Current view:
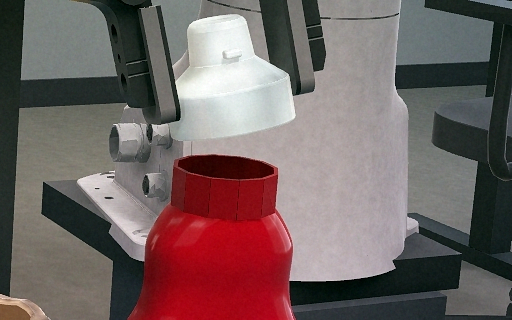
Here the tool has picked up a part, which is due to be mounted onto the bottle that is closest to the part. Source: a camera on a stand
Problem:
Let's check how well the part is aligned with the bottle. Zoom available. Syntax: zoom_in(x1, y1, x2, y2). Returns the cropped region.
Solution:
zoom_in(130, 0, 370, 240)
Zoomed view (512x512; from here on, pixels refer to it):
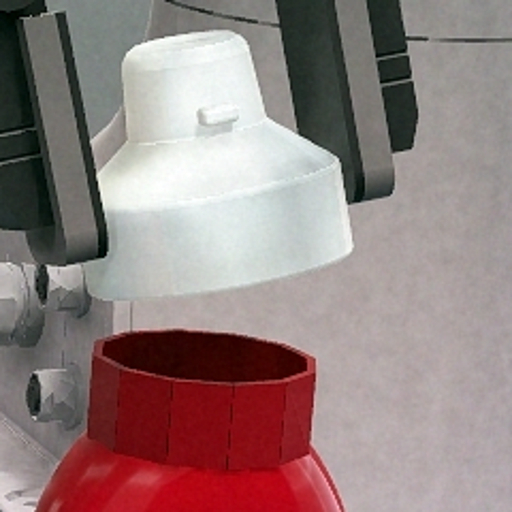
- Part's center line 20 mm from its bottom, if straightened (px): [231, 144]
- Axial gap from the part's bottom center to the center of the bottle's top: 14.2 mm
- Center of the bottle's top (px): [204, 356]
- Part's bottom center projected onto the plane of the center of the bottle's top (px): [213, 361]

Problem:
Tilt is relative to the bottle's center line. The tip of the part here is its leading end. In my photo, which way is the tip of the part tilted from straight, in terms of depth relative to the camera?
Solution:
Toward the camera
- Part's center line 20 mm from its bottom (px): [199, 144]

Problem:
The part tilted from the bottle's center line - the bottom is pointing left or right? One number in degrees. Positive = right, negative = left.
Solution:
14

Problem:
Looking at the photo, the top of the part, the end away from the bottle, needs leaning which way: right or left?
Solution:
right
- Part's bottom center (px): [220, 271]

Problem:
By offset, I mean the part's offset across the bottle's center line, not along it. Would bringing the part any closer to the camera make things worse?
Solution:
Yes

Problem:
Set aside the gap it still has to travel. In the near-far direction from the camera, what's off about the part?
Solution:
It's too near the camera.
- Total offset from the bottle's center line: 3.0 mm
